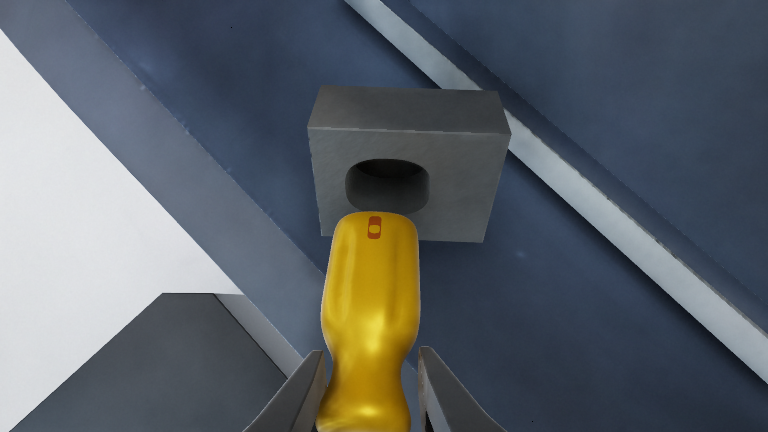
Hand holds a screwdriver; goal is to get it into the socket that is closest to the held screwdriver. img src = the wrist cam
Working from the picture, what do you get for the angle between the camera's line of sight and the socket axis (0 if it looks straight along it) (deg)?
40
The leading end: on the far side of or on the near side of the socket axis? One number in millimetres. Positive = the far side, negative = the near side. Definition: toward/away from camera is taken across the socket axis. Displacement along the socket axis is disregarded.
9.4
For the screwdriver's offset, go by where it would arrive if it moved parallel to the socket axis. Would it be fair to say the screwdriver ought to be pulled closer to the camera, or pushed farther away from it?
pulled
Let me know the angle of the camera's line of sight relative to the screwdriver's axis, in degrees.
49
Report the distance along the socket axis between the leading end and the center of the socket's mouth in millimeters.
10.2 mm
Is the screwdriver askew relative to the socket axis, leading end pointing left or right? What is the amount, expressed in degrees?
0°
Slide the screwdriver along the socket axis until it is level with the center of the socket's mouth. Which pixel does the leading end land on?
[378, 208]
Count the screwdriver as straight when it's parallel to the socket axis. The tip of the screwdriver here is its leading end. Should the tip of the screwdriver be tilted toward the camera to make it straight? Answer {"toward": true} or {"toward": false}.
{"toward": false}
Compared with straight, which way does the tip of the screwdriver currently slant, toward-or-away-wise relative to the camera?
Toward the camera
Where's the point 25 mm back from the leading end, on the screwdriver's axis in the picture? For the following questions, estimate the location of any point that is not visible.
[372, 295]
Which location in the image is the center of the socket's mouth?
[387, 188]
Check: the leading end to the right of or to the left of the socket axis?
Left
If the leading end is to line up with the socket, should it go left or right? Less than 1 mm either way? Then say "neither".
Right
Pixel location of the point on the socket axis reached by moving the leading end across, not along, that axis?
[386, 209]
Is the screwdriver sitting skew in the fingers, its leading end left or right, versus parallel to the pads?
Right
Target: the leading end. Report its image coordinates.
[376, 230]
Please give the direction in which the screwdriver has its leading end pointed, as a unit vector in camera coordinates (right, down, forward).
[0.04, -0.73, 0.68]
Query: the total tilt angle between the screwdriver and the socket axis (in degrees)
3
